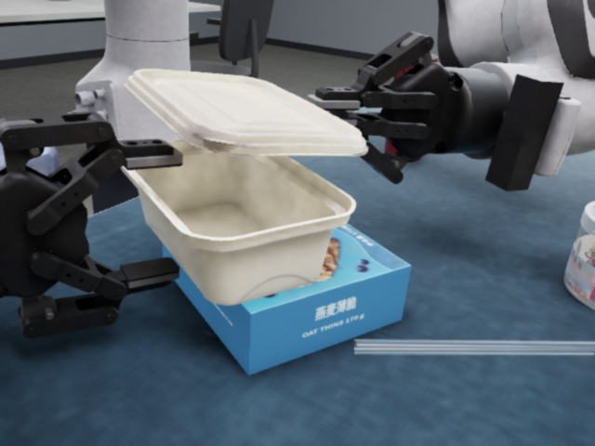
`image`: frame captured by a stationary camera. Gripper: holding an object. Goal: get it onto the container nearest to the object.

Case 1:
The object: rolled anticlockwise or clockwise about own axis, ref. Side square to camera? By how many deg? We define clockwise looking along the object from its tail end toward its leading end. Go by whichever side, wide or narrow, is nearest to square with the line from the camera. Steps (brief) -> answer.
Across its leading end, its midline runs from (149, 111) to (314, 117)
Square to the camera, that would run from (146, 100) to (327, 128)
So it's rolled about 27° anticlockwise
So: Anticlockwise, 27°
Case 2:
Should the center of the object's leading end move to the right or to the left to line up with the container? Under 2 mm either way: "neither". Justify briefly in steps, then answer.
Leading end at (239, 114), container at (228, 175)
Gap along the axis ≈ 38.9 mm
Pushed straight on, it lands at (238, 165)
Its miss has a component of 9.5 px to the right
Scale that way ≈ 1.37 px/mm
Offset = 9.5 / 1.37 = 6.9 mm
So: Left
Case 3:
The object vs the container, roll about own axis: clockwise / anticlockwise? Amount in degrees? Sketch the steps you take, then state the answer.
Across its leading end, its midline runs from (149, 111) to (314, 117)
Matched to the container, that would run from (150, 111) to (313, 116)
So it's rolled about 2° clockwise
So: Clockwise, 2°
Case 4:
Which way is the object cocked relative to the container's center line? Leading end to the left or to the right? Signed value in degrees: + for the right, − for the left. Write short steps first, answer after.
Leading end at (239, 114)
10 mm back along its center line: (240, 100)
If it were straight, that would be at (239, 100)
The difference has a component of 1.5 px to the right
At about 1.41 px/mm, that's 1.5 / 1.41 = 1.1 mm
Its tail end leans asin(1.1 / 10) = 6° that way, so its leading end points to the left
So: -6
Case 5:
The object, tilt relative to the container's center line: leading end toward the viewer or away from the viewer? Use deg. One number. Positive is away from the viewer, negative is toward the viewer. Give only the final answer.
-1
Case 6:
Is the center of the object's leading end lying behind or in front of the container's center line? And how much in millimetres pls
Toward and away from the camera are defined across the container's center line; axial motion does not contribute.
Behind, 22.5 mm
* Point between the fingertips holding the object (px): (319, 109)
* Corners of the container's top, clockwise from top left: (105, 148), (248, 132), (375, 209), (194, 248)
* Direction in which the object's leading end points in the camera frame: [-0.17, 0.90, 0.40]
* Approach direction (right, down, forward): [-0.07, 0.90, 0.43]
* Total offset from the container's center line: 23.6 mm
